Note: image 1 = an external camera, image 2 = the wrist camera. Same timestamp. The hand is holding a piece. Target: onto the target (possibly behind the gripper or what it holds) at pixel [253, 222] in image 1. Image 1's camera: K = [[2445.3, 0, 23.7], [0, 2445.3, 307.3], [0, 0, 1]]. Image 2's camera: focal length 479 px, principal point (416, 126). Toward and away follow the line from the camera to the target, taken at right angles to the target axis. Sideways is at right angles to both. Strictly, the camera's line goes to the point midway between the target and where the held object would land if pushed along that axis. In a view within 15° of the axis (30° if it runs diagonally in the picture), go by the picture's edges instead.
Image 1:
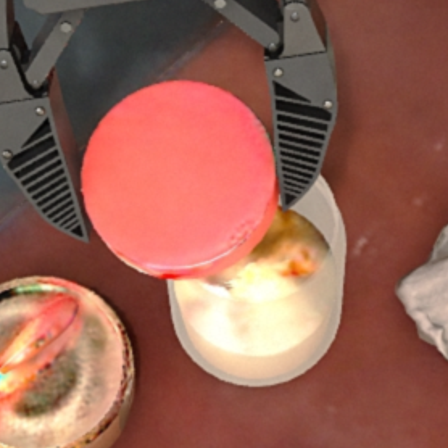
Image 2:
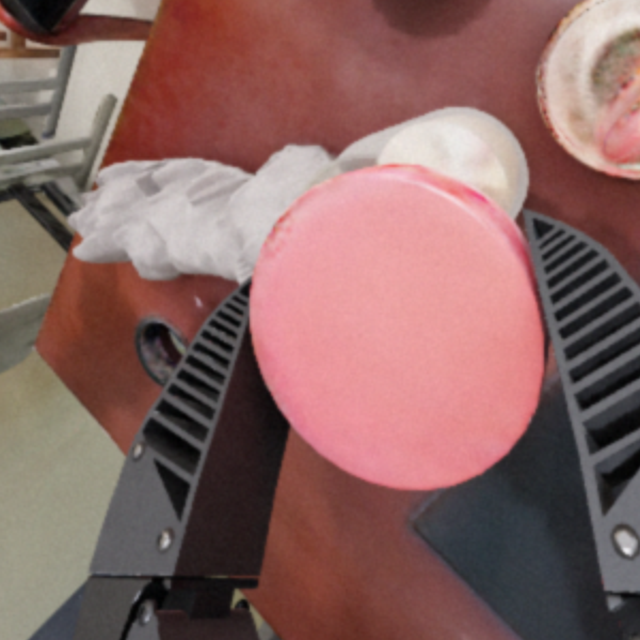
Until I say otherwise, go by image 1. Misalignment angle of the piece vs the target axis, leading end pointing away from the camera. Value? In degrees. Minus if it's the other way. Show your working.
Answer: Leading end at (183, 184)
10 mm back along its center line: (179, 178)
If it were straight, that would be at (182, 174)
The difference has a component of 2.9 px closer to the camera
At about 2.54 px/mm, that's 2.9 / 2.54 = 1.1 mm
Its back end leans asin(1.1 / 10) = 6° that way, so its leading end points farther from the camera
So: 6

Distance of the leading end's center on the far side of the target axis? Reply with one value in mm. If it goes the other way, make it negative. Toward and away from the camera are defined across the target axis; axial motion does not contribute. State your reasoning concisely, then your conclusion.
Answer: Image 1: leading end at (183, 184), target at (253, 222)
Image 2: leading end at (404, 304), target at (372, 247)
Let g be the gap along the axis, d the offset away from image 1's camera, and s the offset to the right in image 1
s ≈ -25.3 mm
In image 1 it looks 14.9 mm out along the axis: 0.34 g + 0.94 d + 0.04 s = 14.9
In image 2 it looks 2.4 mm out along the axis: 0.59 g + 0.37 d + 0.72 s = 2.4
Solving: g = 31.5 mm, d = 5.5 mm
So: 5.5

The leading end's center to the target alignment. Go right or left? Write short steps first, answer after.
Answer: Leading end at (183, 184), target at (253, 222)
Gap along the axis ≈ 31.6 mm
Pushed straight on, it lands at (186, 214)
Its miss has a component of 66.5 px left
Scale that way ≈ 2.63 px/mm
Offset = 66.5 / 2.63 = 25.3 mm
So: right
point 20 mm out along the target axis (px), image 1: (252, 204)
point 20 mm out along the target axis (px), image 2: (341, 273)
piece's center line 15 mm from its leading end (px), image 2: (381, 329)
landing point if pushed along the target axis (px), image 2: (444, 254)
